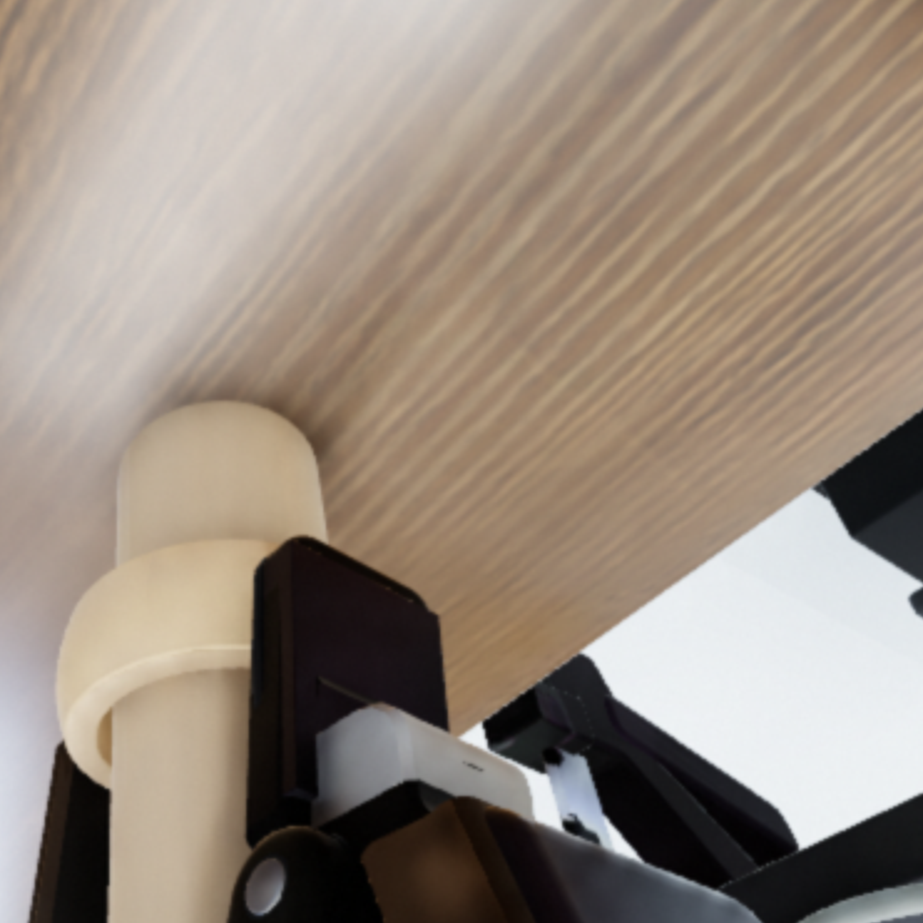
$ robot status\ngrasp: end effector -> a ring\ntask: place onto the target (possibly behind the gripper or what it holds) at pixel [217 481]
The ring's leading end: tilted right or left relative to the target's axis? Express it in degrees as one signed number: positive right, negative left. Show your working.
Leading end at (222, 636)
10 mm back along its center line: (225, 701)
If it were straight, that would be at (225, 697)
The difference has a component of 1.0 px left
At about 7.94 px/mm, that's 1.0 / 7.94 = 0.1 mm
Its rear end leans asin(0.1 / 10) = 1° that way, so its leading end points right
=> +1
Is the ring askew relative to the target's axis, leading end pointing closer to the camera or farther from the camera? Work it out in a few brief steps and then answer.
If it were straight, the ring would be seen about 50° from end-on
It's seen about 54° from end-on
Its rear end leans 54 - 50 = 4° farther from the camera, so its leading end points closer to the camera
=> Closer
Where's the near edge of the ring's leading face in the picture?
(216, 534)
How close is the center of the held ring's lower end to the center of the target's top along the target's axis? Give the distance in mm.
29.5 mm
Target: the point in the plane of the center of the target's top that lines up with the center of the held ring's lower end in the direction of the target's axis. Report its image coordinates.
(213, 483)
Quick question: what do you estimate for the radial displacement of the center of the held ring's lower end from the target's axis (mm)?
0.6 mm
